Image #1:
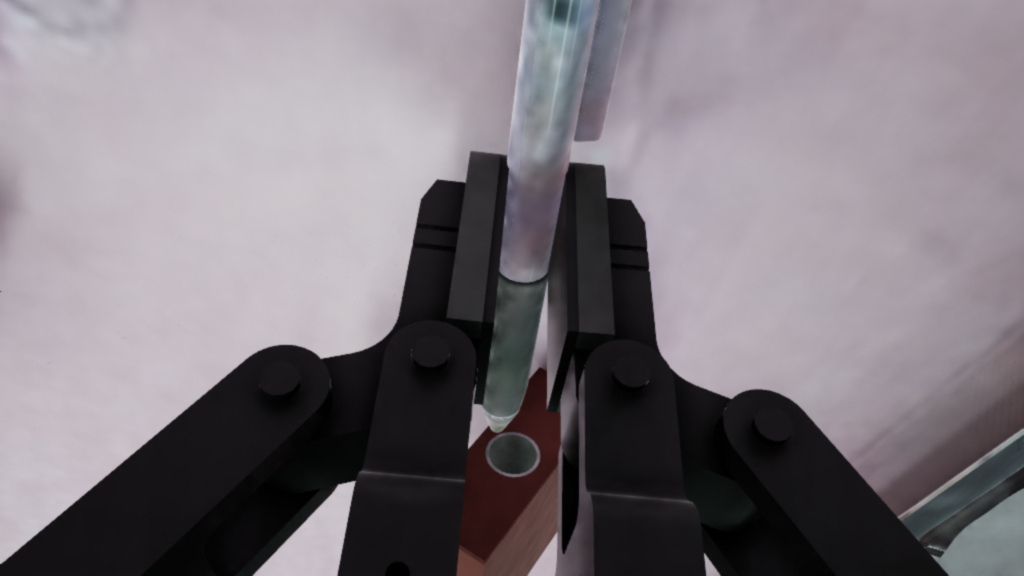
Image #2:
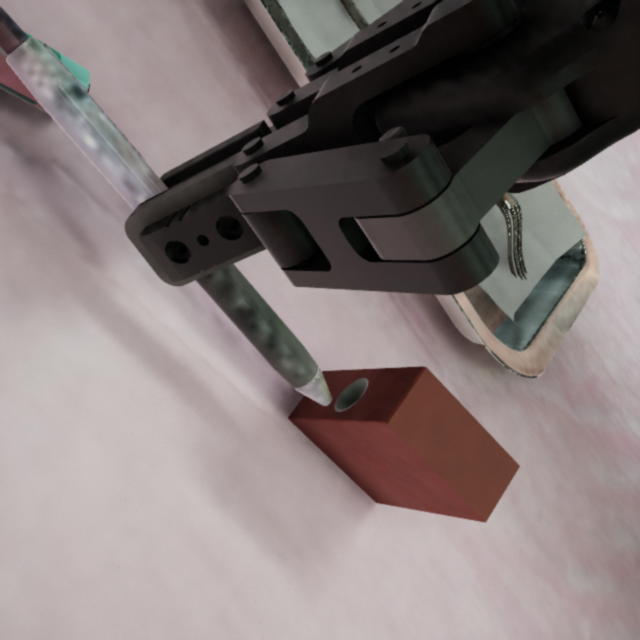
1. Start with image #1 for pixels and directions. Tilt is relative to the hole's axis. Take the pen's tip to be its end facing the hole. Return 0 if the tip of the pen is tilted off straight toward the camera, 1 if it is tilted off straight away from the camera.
1
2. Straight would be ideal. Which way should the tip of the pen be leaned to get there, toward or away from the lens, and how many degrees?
Toward the lens, 4°
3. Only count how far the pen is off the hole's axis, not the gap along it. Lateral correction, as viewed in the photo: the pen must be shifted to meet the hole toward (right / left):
Right
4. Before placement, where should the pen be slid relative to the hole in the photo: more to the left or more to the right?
It should be slid more to the right.
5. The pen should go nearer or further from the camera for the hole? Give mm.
Nearer, 4 mm.
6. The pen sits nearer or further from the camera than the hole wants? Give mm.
Further, 4 mm.
